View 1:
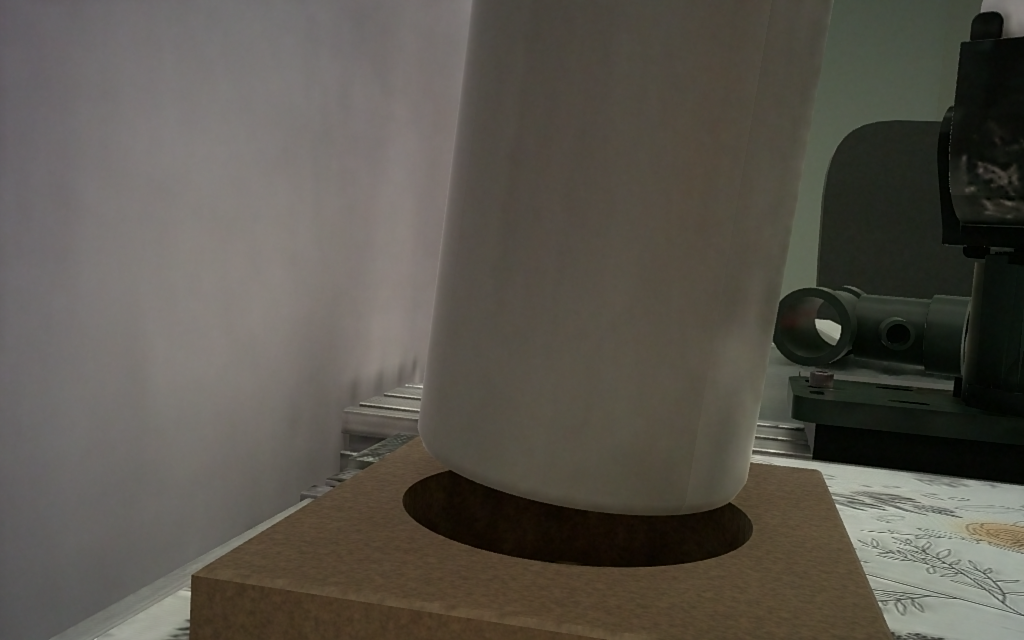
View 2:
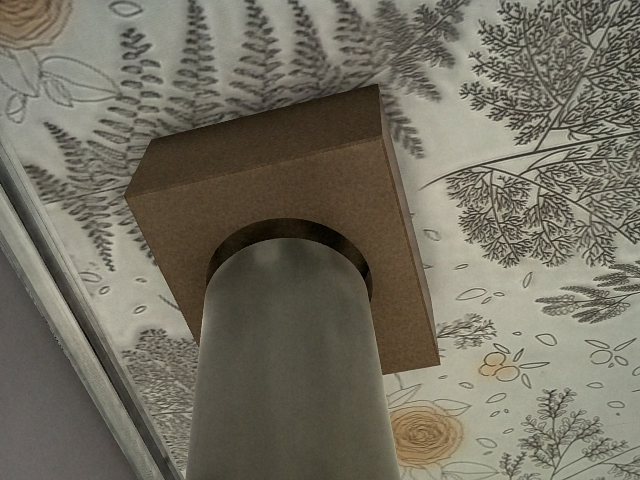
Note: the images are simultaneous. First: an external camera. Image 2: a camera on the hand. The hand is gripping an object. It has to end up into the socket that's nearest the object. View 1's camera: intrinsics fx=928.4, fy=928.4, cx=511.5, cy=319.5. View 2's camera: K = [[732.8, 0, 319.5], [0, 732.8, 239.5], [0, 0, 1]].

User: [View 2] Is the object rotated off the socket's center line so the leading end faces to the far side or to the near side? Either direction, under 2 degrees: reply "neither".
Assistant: neither
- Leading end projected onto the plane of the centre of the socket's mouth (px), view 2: [288, 286]
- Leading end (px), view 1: [578, 456]
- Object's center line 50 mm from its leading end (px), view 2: [291, 429]
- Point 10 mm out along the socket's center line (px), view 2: [287, 308]
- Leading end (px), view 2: [286, 301]
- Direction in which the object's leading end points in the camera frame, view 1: [-0.14, 0.98, 0.14]
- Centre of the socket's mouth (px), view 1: [575, 505]
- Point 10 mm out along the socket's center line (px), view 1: [580, 441]
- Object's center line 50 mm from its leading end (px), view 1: [629, 126]
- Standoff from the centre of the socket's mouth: 7.5 mm
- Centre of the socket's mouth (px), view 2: [289, 288]
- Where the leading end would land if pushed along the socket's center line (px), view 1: [575, 504]
